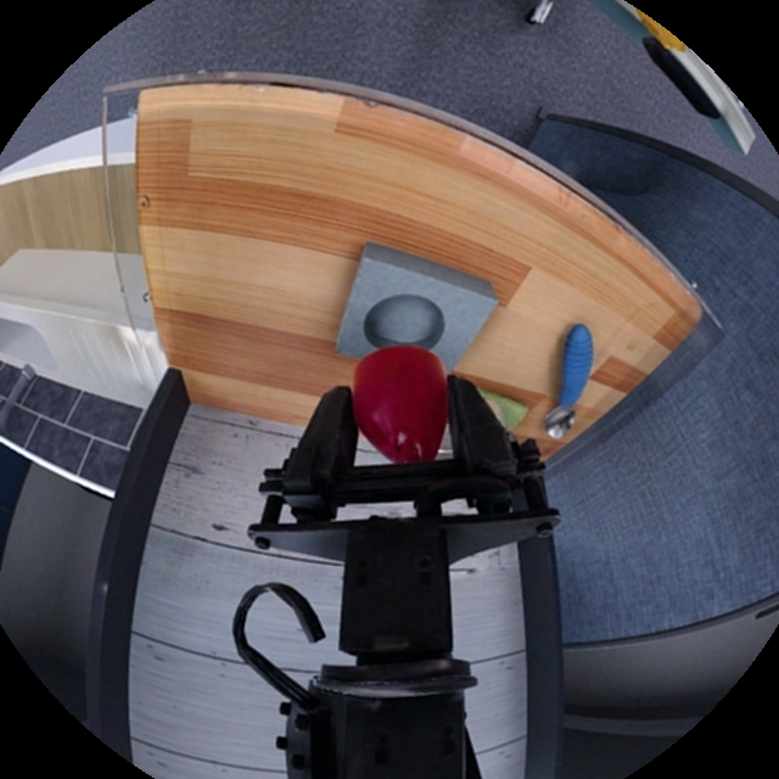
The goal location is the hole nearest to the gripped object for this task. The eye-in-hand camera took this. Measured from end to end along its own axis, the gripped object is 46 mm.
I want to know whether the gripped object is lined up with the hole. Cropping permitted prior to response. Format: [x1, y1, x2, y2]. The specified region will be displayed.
[270, 220, 540, 490]
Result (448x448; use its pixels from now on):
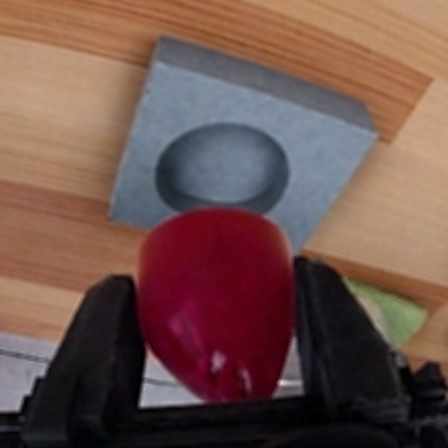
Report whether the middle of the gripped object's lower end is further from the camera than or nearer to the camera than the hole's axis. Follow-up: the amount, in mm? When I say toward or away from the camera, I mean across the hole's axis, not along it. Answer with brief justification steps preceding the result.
Leading end at (214, 260), hole at (222, 178)
Gap along the axis ≈ 34.2 mm
Pushed straight in, it lands at (212, 180)
Its miss has a component of 1.2 px further from the camera
Scale that way ≈ 2.4 px/mm
Offset = 1.2 / 2.4 = 0.5 mm
=> 0.5 mm further
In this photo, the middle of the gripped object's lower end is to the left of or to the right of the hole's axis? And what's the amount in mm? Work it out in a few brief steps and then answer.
Leading end at (214, 260), hole at (222, 178)
Gap along the axis ≈ 34.2 mm
Pushed straight in, it lands at (212, 180)
Its miss has a component of 10.1 px to the left
Scale that way ≈ 3.14 px/mm
Offset = 10.1 / 3.14 = 3.2 mm
=> 3.2 mm left
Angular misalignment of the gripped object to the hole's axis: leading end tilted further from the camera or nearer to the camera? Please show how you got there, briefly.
If it were straight, the gripped object would be seen about 49° from end-on
It's seen about 51° from end-on
Its back end leans 51 - 49 = 2° further from the camera, so its leading end points nearer to the camera
=> Nearer
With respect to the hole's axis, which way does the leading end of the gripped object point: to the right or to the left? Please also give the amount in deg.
1° left
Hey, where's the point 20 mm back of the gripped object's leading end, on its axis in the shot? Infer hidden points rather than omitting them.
(217, 322)
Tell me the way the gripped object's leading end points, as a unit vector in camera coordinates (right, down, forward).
[-0.02, -0.80, 0.59]
